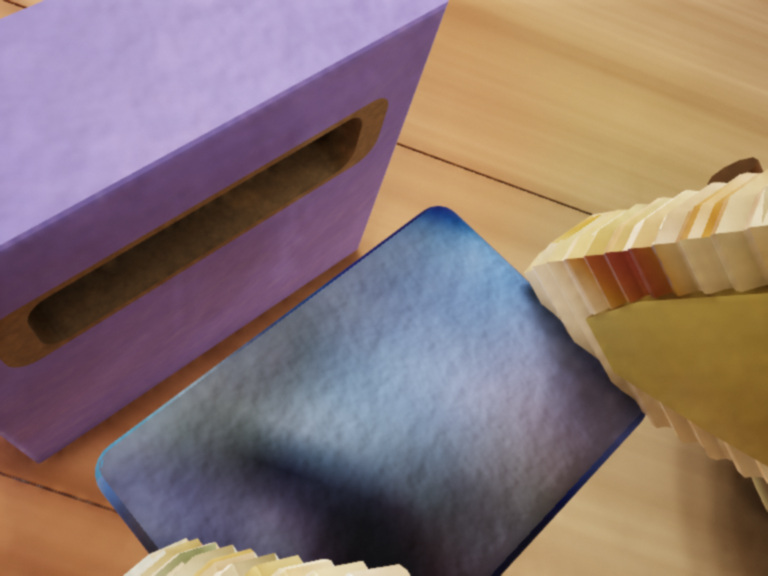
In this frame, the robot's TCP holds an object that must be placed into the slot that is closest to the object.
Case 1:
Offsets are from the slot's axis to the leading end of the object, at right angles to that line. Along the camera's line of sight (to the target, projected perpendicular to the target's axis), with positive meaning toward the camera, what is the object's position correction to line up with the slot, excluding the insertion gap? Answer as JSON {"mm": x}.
{"mm": -25.6}

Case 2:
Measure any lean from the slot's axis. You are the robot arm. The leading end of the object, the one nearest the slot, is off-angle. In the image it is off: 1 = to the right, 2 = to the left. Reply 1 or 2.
2

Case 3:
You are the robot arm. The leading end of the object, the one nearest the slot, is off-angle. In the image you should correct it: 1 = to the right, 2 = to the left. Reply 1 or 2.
1

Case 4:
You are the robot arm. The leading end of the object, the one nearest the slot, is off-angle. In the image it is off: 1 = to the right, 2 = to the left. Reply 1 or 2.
2

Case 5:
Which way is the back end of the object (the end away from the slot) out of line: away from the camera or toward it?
Toward it

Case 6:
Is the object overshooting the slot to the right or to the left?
left

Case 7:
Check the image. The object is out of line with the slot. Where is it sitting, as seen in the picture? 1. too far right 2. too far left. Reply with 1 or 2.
2

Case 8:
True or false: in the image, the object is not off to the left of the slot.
False
